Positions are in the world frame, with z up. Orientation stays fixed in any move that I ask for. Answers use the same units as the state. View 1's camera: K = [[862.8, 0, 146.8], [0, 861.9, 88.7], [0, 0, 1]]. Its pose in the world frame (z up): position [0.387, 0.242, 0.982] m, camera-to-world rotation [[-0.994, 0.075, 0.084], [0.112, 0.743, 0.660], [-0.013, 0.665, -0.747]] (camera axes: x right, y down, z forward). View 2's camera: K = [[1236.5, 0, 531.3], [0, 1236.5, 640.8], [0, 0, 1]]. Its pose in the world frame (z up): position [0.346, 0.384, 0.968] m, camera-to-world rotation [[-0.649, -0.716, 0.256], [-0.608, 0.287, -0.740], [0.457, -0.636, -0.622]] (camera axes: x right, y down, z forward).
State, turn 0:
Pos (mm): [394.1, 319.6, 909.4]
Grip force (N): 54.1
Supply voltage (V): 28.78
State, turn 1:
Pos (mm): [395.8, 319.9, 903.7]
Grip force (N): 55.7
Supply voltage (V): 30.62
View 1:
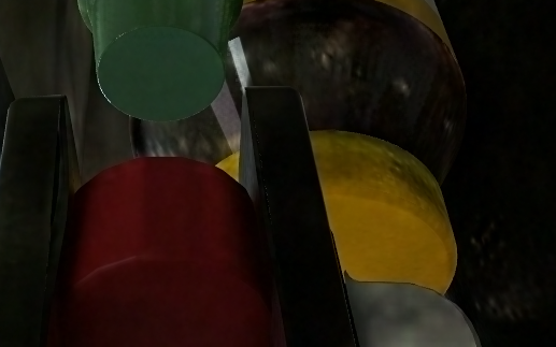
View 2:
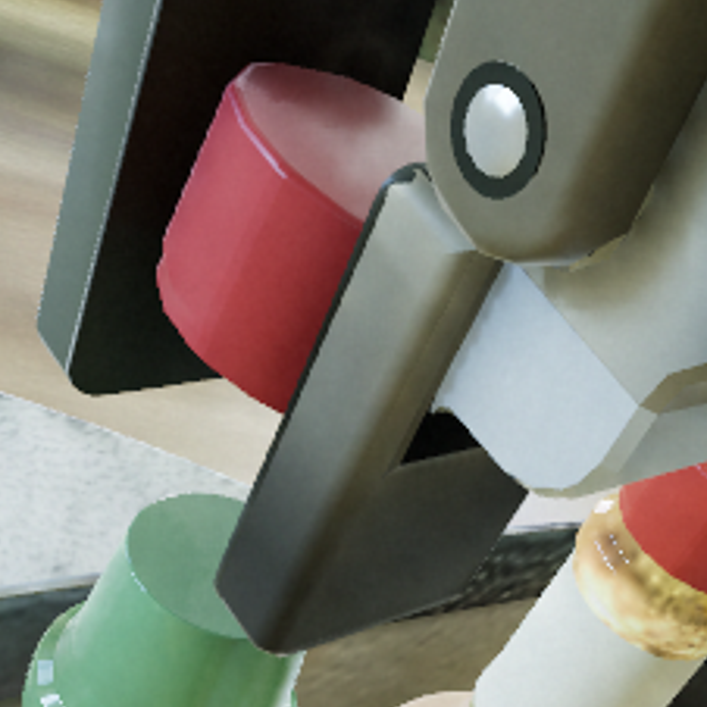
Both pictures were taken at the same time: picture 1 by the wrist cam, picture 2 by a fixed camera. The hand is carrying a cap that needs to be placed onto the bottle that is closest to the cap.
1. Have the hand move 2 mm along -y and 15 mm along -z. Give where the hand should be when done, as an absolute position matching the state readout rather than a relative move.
[395.8, 317.9, 888.7]
